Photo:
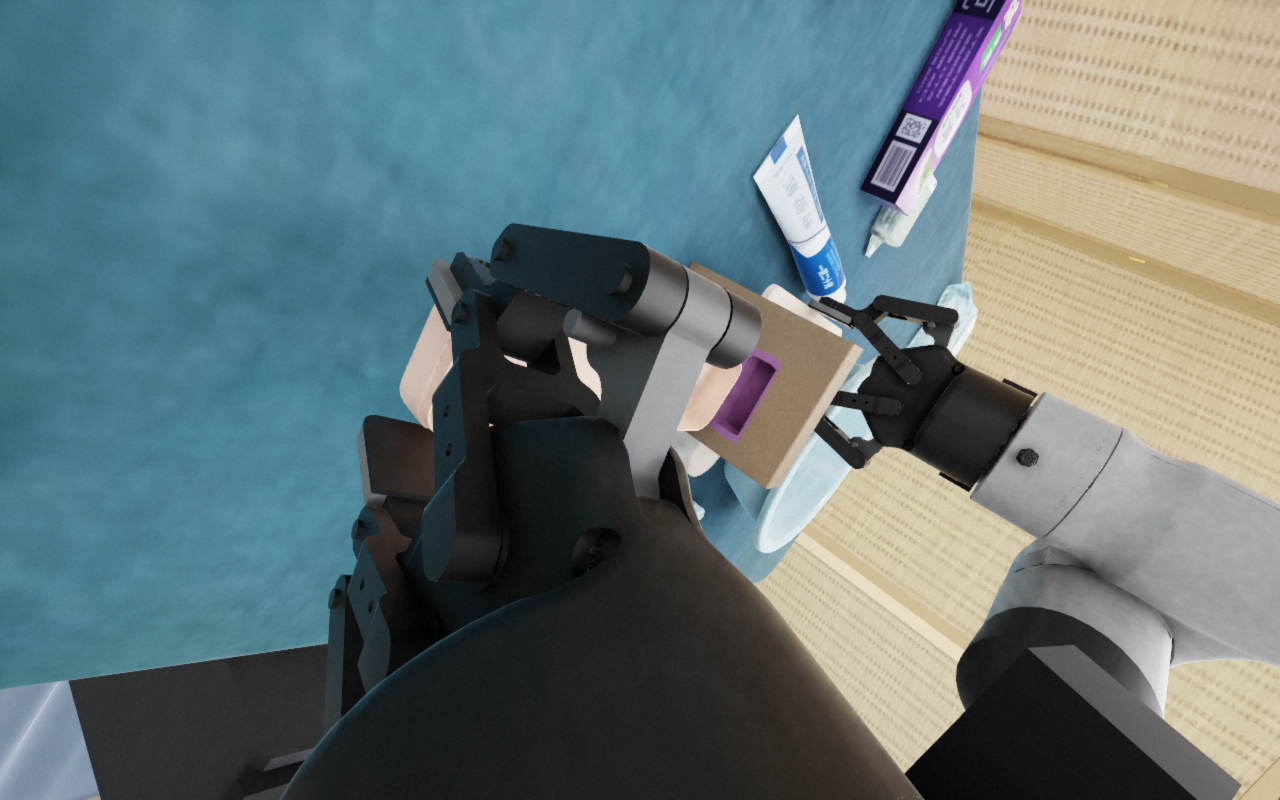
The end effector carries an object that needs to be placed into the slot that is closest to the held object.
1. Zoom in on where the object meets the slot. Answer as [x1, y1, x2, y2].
[540, 260, 810, 530]
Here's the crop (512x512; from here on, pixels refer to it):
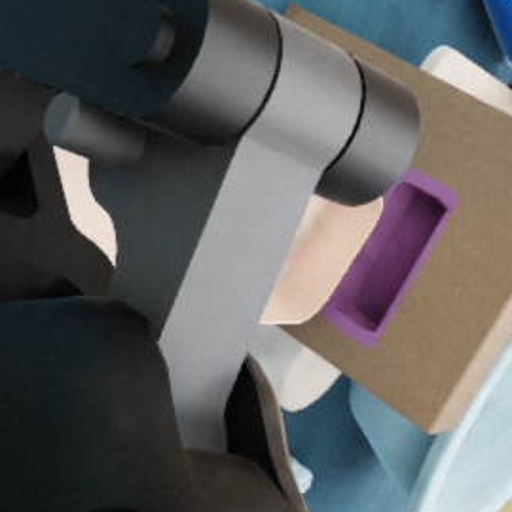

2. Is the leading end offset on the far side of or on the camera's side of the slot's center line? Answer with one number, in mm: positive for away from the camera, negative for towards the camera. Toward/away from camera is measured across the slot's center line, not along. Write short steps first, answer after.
Leading end at (332, 246), slot at (387, 256)
Gap along the axis ≈ 32.1 mm
Pushed straight in, it lands at (372, 253)
Its miss has a component of 14.7 px away from the camera
Scale that way ≈ 2.71 px/mm
Offset = 14.7 / 2.71 = 5.4 mm
So: 5.4

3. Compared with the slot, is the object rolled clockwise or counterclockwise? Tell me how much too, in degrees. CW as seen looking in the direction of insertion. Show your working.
Across its leading end, its midline runs from (302, 293) to (363, 196)
Matched to the slot, that would run from (304, 296) to (360, 195)
So it's rolled about 4° clockwise
So: 4 degrees clockwise

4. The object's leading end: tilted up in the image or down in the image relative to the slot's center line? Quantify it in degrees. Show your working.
Leading end at (332, 246)
50 mm back along its center line: (253, 237)
If it were straight, that would be at (254, 233)
The difference has a component of 4.0 px down in the image
At about 3.55 px/mm, that's 4.0 / 3.55 = 1.1 mm
Its tail end leans asin(1.1 / 50) = 1° that way, so its leading end points up in the image
So: 1 degree up
